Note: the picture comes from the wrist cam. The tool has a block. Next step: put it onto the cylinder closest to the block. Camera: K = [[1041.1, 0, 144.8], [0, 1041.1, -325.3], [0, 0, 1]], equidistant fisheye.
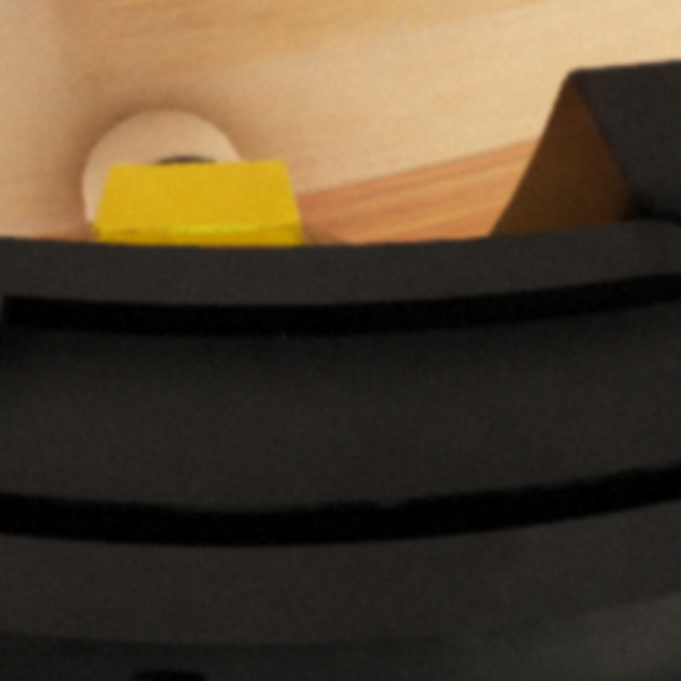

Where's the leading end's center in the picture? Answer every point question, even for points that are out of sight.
(199, 243)

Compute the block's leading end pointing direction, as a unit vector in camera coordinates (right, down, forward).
[0.05, 0.15, 0.99]

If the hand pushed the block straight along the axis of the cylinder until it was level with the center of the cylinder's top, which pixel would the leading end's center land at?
(196, 238)

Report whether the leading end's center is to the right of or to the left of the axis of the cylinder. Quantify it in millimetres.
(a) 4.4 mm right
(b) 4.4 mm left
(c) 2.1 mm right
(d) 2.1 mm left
c

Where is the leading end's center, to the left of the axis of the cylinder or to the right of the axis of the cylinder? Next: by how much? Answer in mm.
right, 2.1 mm

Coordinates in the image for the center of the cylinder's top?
(183, 238)

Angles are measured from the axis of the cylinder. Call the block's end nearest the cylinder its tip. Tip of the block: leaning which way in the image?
Right

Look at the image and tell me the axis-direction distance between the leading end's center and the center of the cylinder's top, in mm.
2.6 mm

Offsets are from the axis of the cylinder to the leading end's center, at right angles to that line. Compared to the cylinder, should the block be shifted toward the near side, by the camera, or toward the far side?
Toward the near side, 0.9 mm.

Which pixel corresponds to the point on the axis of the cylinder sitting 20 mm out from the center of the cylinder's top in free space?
(201, 285)
